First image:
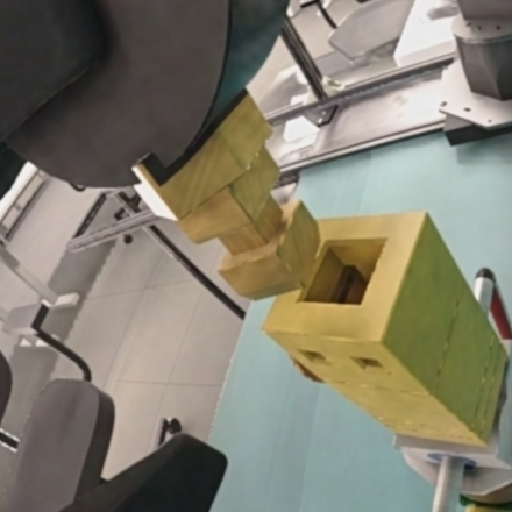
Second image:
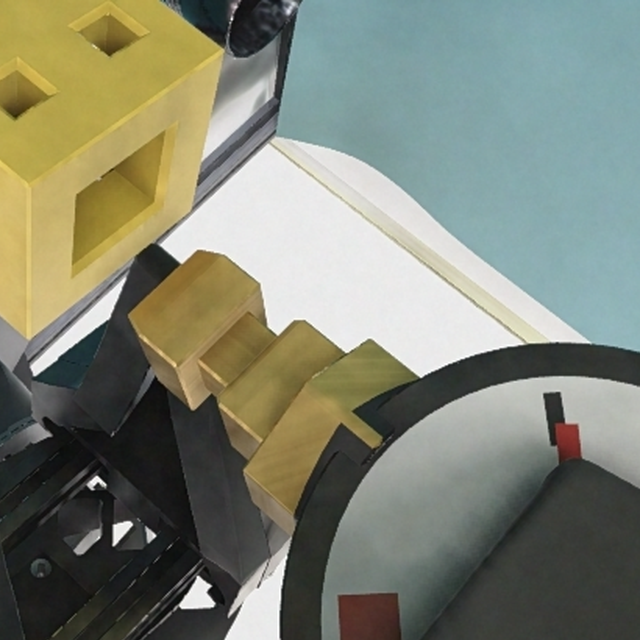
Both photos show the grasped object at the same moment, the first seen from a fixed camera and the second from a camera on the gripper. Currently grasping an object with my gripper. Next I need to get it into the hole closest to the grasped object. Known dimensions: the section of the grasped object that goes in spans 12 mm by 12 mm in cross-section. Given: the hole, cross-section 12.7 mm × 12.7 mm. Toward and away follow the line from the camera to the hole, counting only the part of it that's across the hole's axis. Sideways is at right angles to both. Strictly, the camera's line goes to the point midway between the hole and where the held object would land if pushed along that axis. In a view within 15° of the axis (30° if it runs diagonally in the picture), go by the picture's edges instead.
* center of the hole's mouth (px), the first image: (341, 270)
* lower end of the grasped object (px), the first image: (288, 272)
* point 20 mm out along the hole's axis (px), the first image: (276, 190)
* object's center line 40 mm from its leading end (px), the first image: (131, 50)
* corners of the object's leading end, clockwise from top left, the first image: (272, 256), (325, 239), (307, 290), (252, 305)
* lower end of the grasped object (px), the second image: (170, 302)
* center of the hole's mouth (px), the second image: (123, 201)
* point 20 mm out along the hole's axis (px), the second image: (271, 323)
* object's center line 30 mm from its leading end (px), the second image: (389, 488)
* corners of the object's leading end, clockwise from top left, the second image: (122, 315), (200, 241), (213, 290), (142, 359)
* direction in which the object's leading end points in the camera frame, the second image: [-0.73, -0.60, 0.33]
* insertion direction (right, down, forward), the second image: [-0.75, -0.62, 0.21]
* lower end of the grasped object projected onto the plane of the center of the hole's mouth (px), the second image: (107, 249)
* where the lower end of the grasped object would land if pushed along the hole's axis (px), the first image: (319, 303)
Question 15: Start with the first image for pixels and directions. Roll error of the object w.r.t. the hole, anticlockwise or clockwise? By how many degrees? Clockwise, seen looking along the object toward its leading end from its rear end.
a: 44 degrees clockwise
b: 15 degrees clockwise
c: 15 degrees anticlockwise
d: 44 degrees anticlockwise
c
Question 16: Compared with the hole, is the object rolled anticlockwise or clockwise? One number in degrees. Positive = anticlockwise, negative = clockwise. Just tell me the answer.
15
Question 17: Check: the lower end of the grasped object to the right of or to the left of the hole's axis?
left
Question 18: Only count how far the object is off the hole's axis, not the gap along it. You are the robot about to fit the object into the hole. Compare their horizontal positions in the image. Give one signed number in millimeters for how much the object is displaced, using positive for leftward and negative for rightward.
+6.7 mm
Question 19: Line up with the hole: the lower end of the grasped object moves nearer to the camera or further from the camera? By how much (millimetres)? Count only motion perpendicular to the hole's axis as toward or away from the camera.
further, 2.5 mm
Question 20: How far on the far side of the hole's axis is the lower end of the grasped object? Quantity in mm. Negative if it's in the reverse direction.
-2.5
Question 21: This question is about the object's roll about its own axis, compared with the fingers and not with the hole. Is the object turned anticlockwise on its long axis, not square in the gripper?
yes
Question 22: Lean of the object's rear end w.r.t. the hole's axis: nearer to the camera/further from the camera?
further
